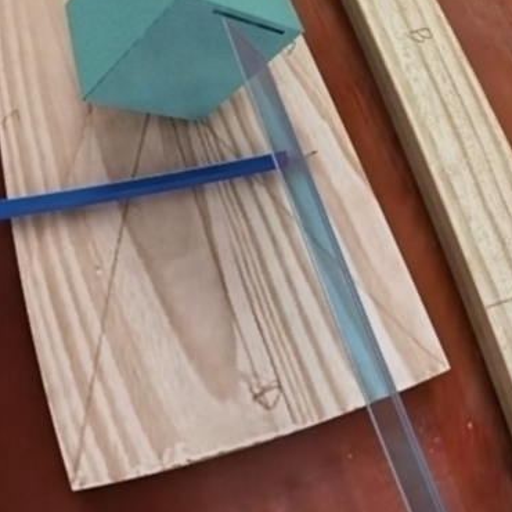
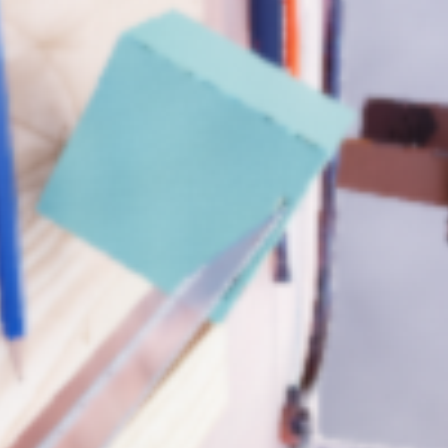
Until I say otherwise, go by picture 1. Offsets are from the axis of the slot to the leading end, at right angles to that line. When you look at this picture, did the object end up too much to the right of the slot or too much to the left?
left

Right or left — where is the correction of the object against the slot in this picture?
Right

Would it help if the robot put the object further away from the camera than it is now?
No

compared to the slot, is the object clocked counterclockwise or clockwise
clockwise

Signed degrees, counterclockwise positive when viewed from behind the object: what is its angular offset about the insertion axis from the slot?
-22
